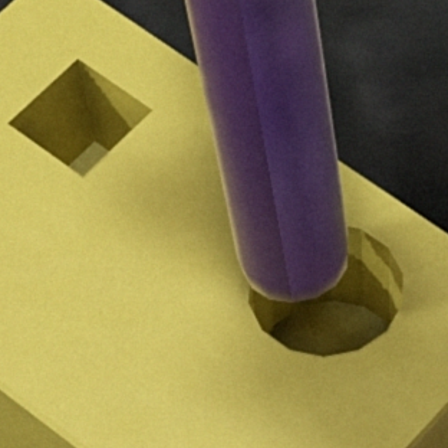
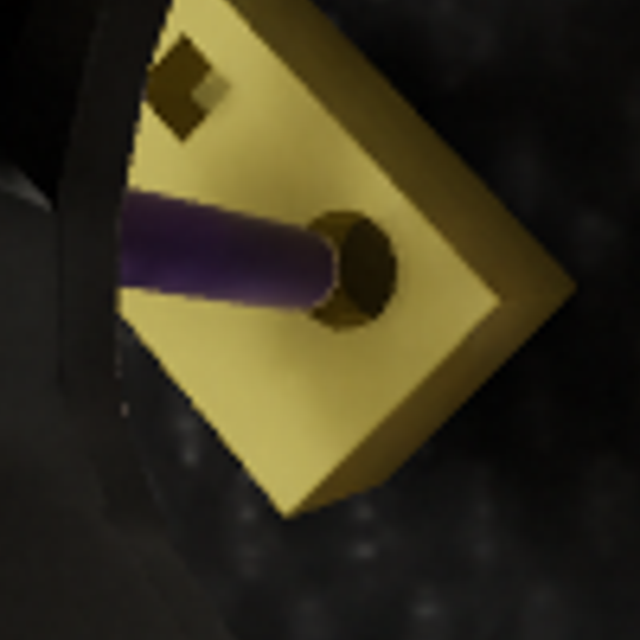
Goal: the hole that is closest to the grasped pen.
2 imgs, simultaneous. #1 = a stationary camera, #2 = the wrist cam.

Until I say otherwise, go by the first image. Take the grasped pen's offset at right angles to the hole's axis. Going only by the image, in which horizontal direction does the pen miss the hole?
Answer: Leftward

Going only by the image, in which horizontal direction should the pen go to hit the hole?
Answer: Rightward

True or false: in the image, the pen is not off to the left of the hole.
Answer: False

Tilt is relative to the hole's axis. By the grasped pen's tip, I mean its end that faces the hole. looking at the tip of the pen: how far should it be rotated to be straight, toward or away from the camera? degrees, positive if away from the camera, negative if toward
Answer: +7°

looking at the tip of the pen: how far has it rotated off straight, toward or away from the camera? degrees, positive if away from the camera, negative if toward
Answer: -7°

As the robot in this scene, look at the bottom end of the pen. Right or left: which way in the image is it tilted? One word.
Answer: right

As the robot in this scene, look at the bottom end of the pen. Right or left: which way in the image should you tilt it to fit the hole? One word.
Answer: left

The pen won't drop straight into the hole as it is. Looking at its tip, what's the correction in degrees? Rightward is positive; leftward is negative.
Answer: -3°
